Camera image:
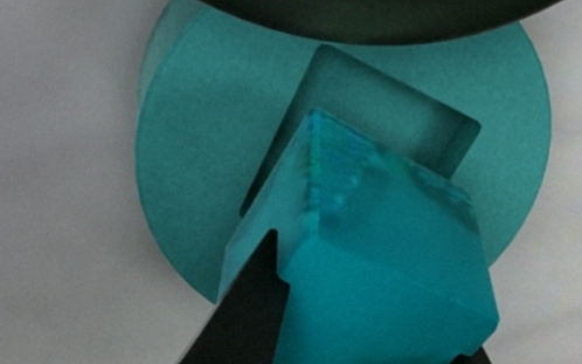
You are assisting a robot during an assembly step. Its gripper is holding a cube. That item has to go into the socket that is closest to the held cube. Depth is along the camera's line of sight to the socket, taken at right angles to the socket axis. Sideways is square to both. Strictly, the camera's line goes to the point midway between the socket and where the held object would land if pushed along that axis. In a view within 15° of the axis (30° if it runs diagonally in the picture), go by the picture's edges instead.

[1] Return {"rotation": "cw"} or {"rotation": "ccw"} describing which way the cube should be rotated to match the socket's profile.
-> {"rotation": "ccw"}
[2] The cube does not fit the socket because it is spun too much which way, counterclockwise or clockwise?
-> clockwise
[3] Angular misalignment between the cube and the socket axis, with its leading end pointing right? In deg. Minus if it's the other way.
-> +11
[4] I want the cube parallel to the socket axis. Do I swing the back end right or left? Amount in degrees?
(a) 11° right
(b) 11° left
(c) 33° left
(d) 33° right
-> a
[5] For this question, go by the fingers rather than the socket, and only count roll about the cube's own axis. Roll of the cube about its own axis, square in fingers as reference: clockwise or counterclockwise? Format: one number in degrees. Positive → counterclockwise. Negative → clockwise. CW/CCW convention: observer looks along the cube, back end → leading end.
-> -2
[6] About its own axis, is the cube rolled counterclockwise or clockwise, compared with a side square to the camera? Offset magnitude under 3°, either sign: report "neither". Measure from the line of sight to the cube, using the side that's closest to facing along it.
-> Clockwise
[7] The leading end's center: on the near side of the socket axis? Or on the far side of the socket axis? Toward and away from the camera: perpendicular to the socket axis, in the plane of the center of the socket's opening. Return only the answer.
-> Far side
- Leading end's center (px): [345, 219]
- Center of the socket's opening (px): [359, 168]
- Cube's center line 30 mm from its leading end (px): [352, 313]
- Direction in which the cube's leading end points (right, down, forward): [-0.12, -0.59, 0.80]
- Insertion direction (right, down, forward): [-0.30, -0.51, 0.81]
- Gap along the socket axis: 13.3 mm
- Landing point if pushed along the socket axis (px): [333, 190]
